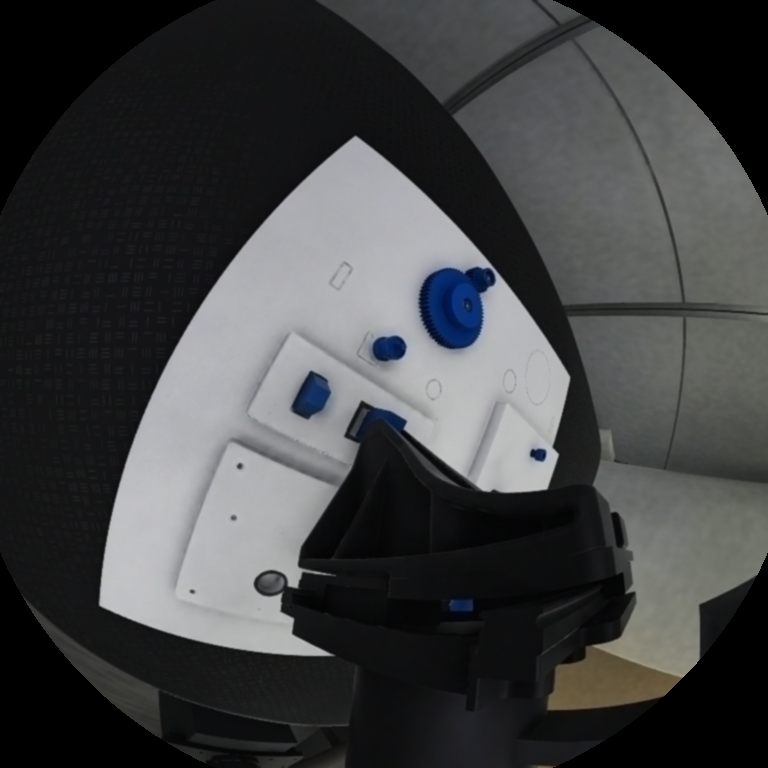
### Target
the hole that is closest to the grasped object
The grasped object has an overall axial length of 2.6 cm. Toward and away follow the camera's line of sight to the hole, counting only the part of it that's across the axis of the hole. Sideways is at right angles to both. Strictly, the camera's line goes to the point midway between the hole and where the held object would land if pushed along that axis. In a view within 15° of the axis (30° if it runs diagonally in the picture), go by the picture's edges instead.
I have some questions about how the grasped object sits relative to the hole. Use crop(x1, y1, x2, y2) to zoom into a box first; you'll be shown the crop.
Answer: crop(320, 370, 420, 470)
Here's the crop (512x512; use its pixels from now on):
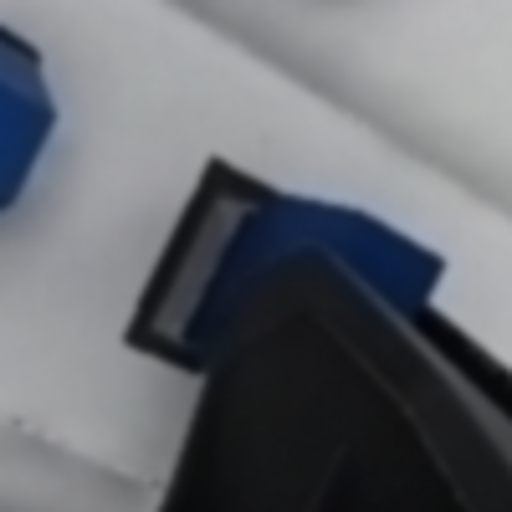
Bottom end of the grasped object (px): [239, 288]
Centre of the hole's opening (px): [219, 274]
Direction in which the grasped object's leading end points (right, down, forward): [-0.50, -0.03, 0.87]
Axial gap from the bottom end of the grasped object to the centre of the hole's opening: 2 mm
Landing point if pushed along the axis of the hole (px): [230, 285]
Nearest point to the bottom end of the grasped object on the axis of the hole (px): [229, 277]

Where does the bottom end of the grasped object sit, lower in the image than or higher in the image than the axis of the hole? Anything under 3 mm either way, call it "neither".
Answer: neither

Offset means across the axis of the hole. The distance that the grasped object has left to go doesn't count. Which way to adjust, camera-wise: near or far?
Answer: Near.

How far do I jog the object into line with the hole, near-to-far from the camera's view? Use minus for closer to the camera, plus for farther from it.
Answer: -2 mm
